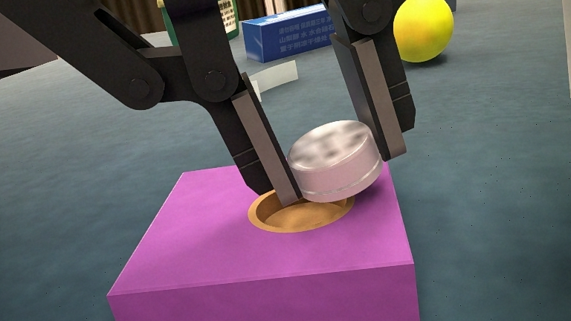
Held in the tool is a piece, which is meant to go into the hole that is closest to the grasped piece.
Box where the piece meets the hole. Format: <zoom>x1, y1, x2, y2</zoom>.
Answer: <zoom>170, 20, 470, 320</zoom>
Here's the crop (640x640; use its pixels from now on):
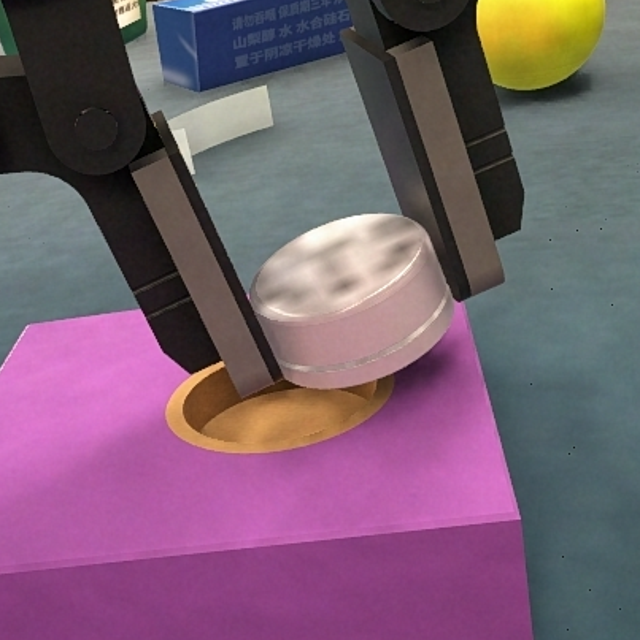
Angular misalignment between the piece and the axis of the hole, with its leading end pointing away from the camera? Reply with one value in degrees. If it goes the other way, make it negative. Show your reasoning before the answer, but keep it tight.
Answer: If it were straight, the piece would be seen about 65° from end-on
It's seen about 59° from end-on
Its upper end leans 65 - 59 = 6° toward the camera, so its leading end points away from the camera
Answer: 6
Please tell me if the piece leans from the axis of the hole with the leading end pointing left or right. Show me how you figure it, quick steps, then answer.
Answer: Leading end at (362, 329)
10 mm back along its center line: (340, 273)
If it were straight, that would be at (352, 266)
The difference has a component of 13.7 px left
At about 7.06 px/mm, that's 13.7 / 7.06 = 1.9 mm
Its upper end leans asin(1.9 / 10) = 11° that way, so its leading end points right
Answer: right
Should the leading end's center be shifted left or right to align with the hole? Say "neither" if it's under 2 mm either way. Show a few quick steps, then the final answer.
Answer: Leading end at (362, 329), hole at (279, 392)
Gap along the axis ≈ 7.7 mm
Pushed straight in, it lands at (369, 376)
Its miss has a component of 91.9 px right
Scale that way ≈ 6.73 px/mm
Offset = 91.9 / 6.73 = 13.7 mm
Answer: left
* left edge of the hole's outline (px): (182, 408)
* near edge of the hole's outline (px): (283, 440)
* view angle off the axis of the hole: 63 degrees
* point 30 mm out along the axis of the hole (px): (242, 202)
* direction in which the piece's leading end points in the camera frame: [0.36, 0.81, 0.46]
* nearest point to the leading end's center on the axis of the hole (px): (270, 345)
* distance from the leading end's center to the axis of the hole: 13.7 mm
